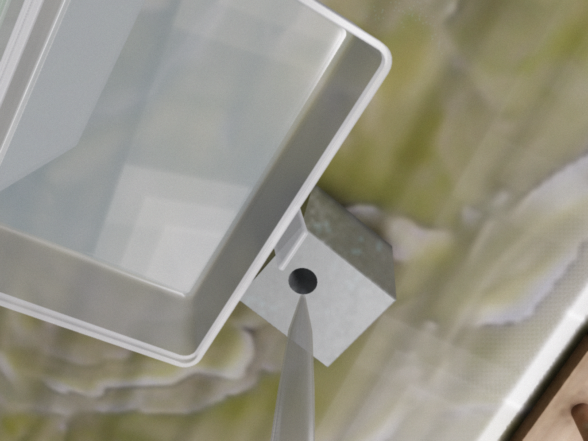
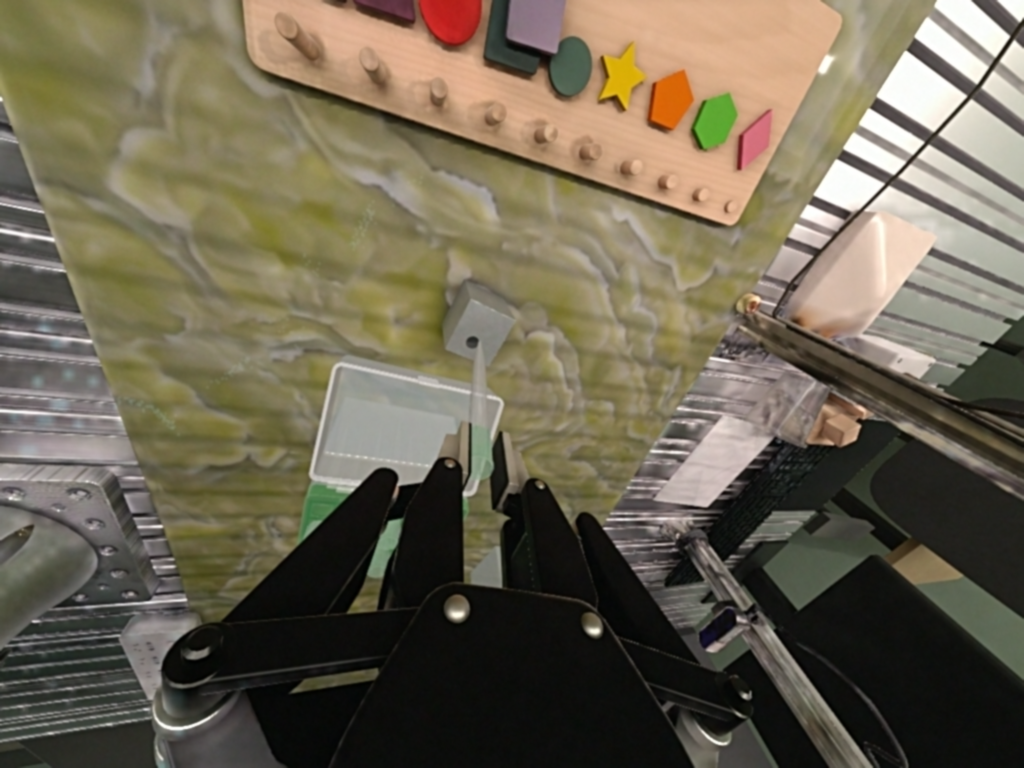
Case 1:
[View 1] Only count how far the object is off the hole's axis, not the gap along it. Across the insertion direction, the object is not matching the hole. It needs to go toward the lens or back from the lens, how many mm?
Toward the lens, 6 mm.
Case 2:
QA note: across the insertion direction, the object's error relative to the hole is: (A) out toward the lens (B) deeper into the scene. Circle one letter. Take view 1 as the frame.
B
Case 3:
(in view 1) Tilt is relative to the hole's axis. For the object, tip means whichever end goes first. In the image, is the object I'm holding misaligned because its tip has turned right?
No
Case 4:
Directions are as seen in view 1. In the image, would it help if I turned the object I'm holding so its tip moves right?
Yes
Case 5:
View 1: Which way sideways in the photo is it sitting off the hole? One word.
right
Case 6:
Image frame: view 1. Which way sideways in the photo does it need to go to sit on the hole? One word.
left
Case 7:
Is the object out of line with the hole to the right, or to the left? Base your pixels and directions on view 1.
right
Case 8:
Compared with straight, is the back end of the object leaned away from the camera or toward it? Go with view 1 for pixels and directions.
Toward the camera
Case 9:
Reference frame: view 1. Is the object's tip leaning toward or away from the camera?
It's leaning away from the camera.
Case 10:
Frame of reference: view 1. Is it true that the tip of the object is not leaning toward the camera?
Yes
